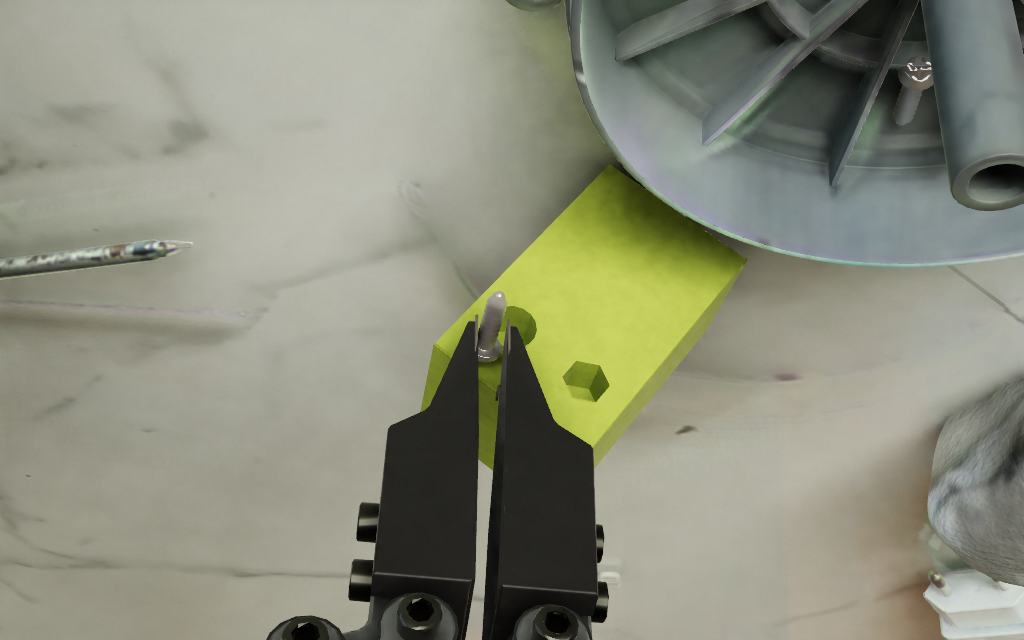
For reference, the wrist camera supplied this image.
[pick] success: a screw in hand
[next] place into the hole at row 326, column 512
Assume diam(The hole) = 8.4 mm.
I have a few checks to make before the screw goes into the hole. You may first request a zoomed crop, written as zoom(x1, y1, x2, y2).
zoom(370, 260, 600, 490)
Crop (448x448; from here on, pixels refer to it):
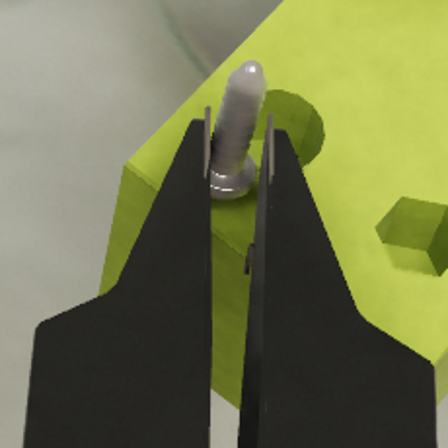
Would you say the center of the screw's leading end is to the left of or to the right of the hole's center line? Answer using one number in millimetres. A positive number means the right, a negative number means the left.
-3.8
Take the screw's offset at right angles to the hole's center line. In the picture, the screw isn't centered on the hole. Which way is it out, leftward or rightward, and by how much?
Leftward, 3.8 mm
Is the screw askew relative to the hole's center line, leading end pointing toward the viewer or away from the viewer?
Toward
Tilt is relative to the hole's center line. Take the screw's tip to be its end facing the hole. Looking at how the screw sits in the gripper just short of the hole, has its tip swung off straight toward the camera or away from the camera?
Its tip has swung 13° toward the camera.
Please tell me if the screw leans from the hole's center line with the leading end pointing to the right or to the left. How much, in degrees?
1° left
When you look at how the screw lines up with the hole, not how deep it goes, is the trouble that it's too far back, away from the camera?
No
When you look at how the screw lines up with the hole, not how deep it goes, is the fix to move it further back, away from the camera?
Yes
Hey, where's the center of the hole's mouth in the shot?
(278, 130)
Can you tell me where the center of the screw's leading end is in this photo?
(218, 180)
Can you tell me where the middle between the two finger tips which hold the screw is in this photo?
(231, 112)
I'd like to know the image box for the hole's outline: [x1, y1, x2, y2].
[231, 89, 324, 171]
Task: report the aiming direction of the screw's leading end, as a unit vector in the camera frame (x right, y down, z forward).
[-0.21, 0.68, 0.70]
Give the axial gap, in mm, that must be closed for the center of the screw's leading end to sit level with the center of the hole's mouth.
1.8 mm
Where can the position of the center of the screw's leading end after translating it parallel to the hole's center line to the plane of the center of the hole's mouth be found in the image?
(216, 190)
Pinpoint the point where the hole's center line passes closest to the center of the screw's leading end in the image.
(281, 120)
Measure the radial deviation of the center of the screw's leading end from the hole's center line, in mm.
8.7
